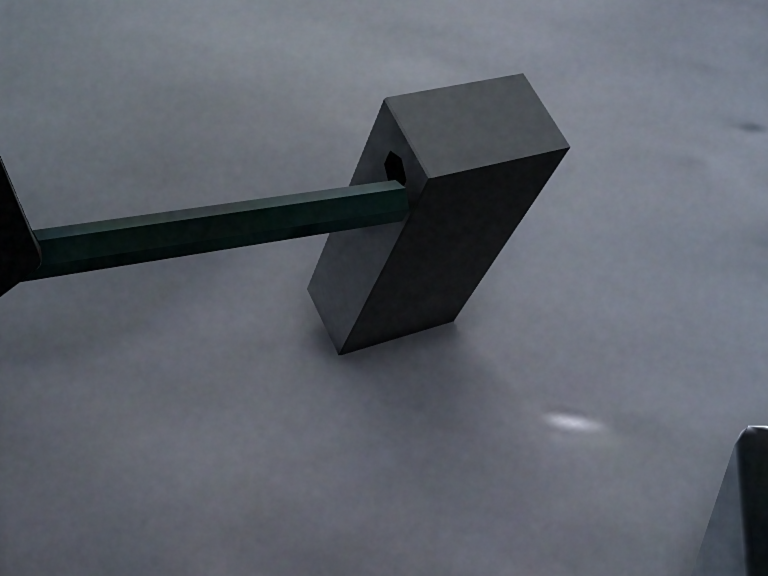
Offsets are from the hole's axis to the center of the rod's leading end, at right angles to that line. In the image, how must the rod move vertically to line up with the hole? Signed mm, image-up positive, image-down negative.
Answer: +5.6 mm
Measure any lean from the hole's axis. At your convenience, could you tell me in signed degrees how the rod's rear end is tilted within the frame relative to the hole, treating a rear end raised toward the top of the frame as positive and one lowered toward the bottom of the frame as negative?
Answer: +4°
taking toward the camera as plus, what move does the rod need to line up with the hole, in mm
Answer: -4.5 mm
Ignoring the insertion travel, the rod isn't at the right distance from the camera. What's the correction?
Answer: Move it farther from the camera.
